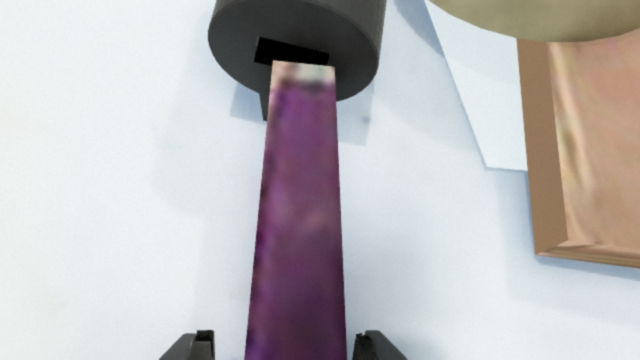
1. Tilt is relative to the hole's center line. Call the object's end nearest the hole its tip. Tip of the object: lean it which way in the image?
Right

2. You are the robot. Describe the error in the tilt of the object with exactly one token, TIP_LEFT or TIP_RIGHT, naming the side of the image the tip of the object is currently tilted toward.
TIP_LEFT

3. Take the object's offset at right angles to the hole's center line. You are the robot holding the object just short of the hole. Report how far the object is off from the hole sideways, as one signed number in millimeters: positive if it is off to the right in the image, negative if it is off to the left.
+3.0 mm

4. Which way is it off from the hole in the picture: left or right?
Right

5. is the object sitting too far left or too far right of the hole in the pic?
too far right

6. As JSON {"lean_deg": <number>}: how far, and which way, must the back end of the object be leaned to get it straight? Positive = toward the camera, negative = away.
{"lean_deg": -2}

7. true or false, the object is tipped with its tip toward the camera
false

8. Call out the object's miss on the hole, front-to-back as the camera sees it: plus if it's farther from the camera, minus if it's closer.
+1.8 mm

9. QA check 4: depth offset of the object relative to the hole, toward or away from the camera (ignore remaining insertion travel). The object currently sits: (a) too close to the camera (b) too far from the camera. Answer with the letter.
b

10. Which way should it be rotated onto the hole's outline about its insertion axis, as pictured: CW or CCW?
CW

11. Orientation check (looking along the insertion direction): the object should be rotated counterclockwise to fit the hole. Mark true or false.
False

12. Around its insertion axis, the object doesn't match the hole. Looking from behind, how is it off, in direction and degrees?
Counter-clockwise by 7°
